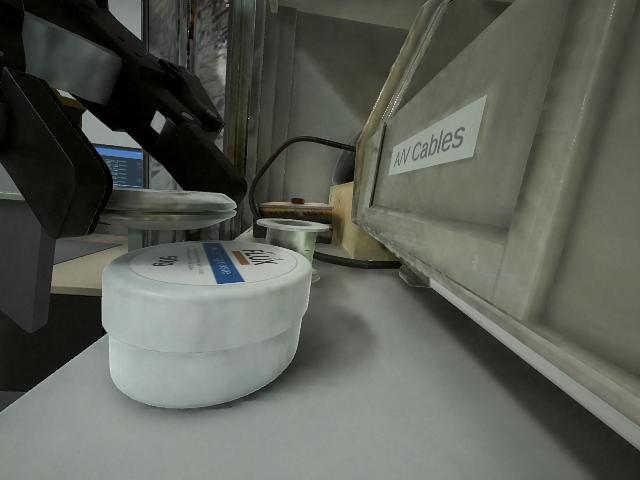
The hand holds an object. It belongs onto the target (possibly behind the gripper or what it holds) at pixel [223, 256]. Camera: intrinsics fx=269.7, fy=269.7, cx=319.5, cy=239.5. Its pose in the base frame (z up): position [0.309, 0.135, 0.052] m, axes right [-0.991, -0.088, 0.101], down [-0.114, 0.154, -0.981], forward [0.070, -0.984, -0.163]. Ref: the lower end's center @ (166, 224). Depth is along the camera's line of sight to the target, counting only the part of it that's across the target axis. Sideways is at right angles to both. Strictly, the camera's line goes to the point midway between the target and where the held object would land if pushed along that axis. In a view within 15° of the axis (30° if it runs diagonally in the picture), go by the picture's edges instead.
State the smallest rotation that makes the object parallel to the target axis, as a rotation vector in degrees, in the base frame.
[0, -2, 0]

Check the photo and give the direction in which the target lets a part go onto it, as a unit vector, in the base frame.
[0.00, 0.00, -1.00]

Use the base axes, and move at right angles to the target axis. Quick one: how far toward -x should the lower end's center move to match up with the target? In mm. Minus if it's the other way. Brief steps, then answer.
Move to the right ≈ 16.5 mm, along [-0.87, -0.49, 0.00]
Move away from the viewer ≈ -12.4 mm, along [0.49, -0.87, 0.00]
x: 16.5 × -0.87 + -12.4 × 0.49 = -20.4 mm
=> 20.4

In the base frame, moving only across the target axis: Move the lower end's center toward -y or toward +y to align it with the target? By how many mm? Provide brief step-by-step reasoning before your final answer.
Move to the right ≈ 16.5 mm, along [-0.87, -0.49, 0.00]
Move away from the viewer ≈ -12.4 mm, along [0.49, -0.87, 0.00]
y: 16.5 × -0.49 + -12.4 × -0.87 = 2.7 mm
=> 2.7 mm +y

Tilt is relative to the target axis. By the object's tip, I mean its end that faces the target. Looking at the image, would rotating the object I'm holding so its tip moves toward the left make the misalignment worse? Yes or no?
No

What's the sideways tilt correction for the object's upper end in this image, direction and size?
Right, 2°

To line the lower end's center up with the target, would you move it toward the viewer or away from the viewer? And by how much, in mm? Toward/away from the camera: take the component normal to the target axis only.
12.4 mm toward

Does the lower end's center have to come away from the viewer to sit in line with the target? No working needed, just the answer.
No
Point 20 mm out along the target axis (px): (226, 191)
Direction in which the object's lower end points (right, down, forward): [-0.06, 0.98, 0.17]
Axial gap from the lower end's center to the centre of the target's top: 7.6 mm
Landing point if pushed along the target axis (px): (166, 247)
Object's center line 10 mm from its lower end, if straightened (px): (166, 192)
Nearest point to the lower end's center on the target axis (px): (224, 232)
